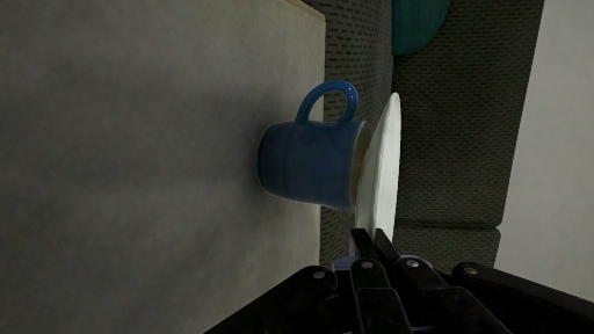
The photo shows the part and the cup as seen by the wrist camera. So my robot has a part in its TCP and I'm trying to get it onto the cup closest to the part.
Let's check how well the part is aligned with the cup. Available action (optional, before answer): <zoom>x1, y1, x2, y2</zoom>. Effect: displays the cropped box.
<zoom>260, 20, 550, 310</zoom>
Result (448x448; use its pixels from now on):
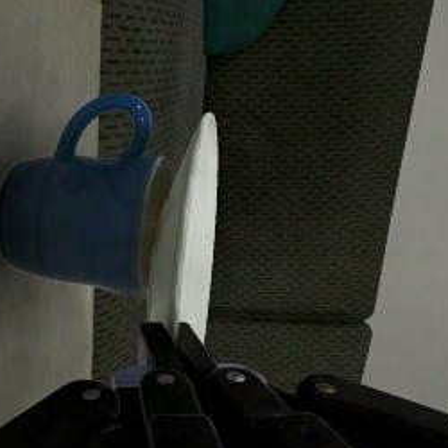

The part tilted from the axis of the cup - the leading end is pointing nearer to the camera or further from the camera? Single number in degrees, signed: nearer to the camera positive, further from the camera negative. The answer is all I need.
0.9

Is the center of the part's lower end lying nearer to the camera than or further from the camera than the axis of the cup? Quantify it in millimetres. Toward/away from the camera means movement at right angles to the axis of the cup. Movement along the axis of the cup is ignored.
Unclear from this view: probably between 13 mm nearer and 5 mm further. I'd look again from closer, or from another side.

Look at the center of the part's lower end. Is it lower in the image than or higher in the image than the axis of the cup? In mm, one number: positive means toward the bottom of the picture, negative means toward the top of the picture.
21

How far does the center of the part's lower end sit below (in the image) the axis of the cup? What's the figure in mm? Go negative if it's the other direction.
21

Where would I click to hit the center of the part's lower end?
x=162, y=277

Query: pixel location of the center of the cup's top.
x=158, y=227

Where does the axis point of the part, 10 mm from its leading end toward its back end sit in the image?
x=185, y=280

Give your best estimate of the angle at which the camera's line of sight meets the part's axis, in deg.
81.5°

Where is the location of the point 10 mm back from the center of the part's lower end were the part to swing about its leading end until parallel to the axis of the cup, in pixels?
x=185, y=280

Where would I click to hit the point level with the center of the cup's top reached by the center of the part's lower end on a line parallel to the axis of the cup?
x=154, y=276

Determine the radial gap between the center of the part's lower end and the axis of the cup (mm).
21 mm
